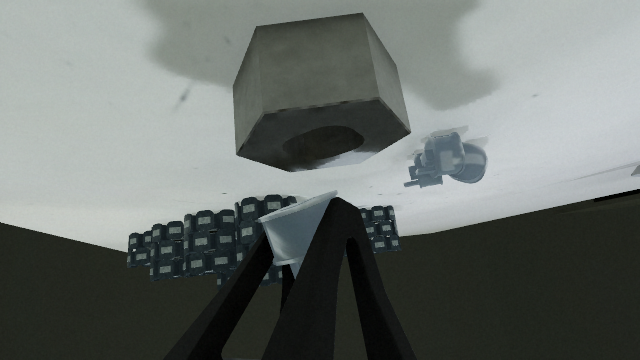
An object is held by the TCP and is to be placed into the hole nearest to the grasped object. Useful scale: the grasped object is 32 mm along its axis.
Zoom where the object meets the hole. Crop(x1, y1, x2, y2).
crop(140, 60, 380, 300)
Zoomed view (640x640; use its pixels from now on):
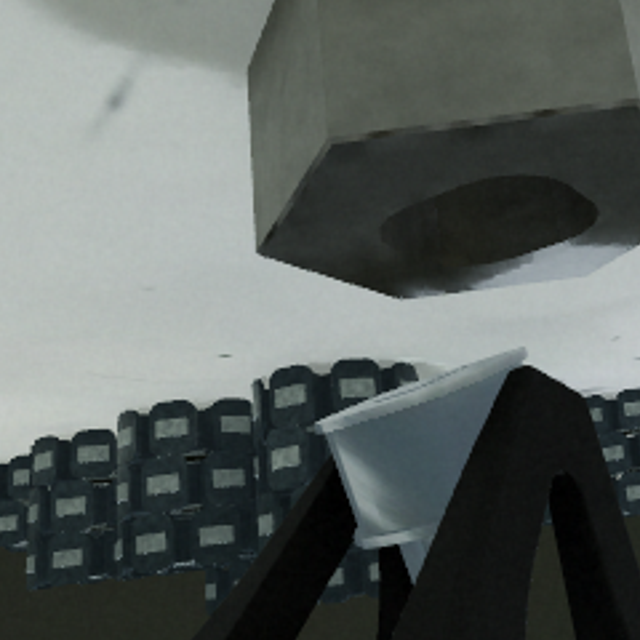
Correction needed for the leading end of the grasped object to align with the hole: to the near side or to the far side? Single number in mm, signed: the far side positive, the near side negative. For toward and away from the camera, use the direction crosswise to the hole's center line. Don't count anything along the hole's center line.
0.7
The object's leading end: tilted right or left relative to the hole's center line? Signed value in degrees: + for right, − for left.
-13
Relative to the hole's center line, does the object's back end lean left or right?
Right
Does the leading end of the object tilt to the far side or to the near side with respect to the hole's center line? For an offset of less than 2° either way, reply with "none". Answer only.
Near side
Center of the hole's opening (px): [490, 226]
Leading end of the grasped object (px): [421, 383]
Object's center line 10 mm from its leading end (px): [443, 444]
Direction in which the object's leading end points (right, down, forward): [-0.34, -0.94, 0.00]
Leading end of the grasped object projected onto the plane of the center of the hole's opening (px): [405, 234]
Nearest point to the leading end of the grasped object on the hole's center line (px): [510, 373]
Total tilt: 20°
